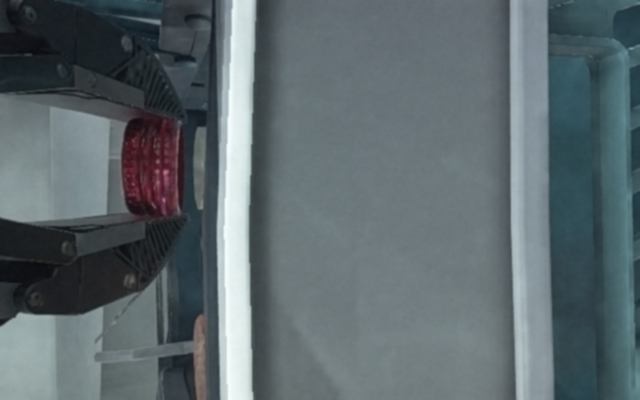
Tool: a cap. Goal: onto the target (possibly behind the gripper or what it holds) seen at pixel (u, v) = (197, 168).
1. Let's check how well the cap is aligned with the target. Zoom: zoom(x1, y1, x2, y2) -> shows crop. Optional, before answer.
zoom(70, 80, 220, 230)
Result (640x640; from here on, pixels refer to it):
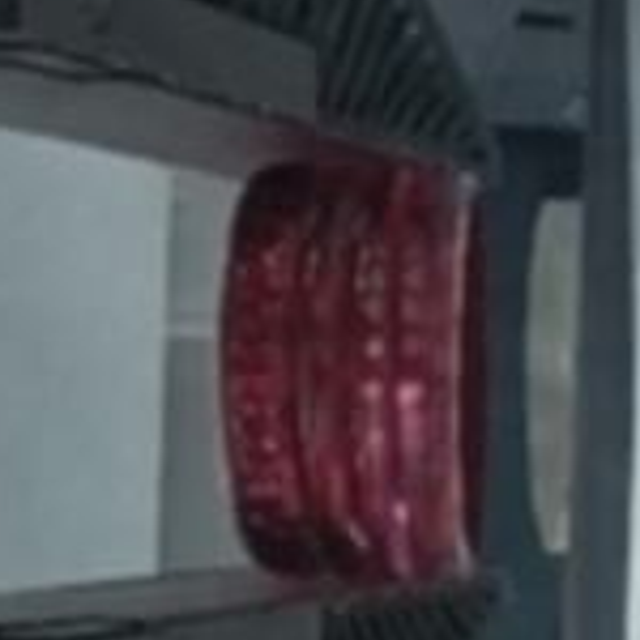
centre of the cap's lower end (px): (476, 376)
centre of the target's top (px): (545, 378)
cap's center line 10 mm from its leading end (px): (363, 373)
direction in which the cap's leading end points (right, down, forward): [0.97, 0.01, 0.23]
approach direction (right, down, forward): [0.93, -0.02, 0.38]
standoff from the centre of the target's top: 6.2 mm
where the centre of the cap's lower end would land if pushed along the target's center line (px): (545, 376)

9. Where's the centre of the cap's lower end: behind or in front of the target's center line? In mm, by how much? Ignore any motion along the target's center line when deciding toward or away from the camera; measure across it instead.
Unclear from this view: probably between 7.0 mm in front and 7.0 mm behind. A closer look or another angle would help.

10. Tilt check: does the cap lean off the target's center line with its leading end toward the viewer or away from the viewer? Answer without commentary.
toward

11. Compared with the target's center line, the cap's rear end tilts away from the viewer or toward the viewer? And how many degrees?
9° away
